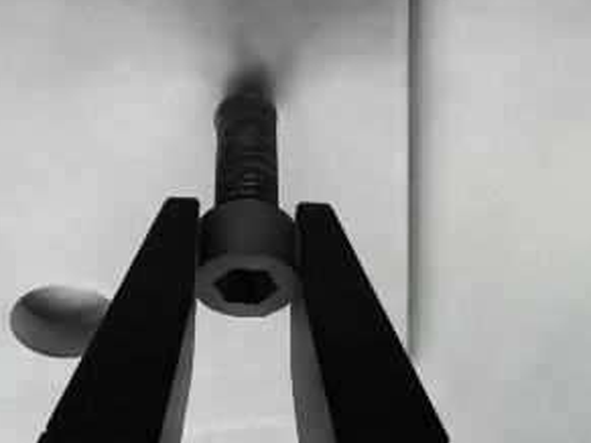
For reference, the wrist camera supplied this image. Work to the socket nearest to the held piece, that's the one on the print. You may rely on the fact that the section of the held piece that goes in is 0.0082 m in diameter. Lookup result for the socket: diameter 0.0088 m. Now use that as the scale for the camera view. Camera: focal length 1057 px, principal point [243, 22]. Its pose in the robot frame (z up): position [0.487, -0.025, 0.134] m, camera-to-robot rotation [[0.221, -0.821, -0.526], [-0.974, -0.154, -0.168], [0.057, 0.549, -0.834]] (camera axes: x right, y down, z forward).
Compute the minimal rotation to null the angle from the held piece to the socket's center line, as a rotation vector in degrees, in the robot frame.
[2, 7, 0]

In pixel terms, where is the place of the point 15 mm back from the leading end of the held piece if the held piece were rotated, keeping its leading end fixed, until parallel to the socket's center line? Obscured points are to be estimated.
[254, 189]

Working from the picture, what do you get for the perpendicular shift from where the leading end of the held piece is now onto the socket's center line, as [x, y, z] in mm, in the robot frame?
[-1.9, -0.4, 0.0]

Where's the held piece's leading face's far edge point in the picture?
[249, 136]

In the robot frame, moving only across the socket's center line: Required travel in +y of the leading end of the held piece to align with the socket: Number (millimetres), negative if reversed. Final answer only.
-0.4

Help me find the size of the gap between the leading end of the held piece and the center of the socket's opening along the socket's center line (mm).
1.8

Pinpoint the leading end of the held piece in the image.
[247, 115]

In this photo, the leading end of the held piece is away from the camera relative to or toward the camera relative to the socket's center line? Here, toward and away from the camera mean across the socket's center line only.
toward

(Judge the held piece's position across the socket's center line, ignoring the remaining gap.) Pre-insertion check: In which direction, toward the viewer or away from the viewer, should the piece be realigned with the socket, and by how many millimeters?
Away from the viewer, 1.9 mm

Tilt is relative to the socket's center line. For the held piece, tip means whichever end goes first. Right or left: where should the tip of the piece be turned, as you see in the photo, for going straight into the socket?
left

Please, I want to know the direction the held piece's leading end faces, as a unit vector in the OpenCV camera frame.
[0.01, -0.64, 0.77]

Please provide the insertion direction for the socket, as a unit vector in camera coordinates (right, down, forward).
[-0.06, -0.55, 0.83]

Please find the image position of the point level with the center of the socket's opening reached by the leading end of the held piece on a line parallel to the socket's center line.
[246, 107]

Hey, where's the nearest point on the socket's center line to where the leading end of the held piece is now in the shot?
[246, 126]

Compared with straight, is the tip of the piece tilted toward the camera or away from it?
The tip is tilted 6° toward the camera.

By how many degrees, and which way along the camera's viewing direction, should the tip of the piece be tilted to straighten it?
6° away from the camera

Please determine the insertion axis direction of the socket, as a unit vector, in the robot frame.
[0.00, 0.00, -1.00]

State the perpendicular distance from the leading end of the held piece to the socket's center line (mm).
2.0
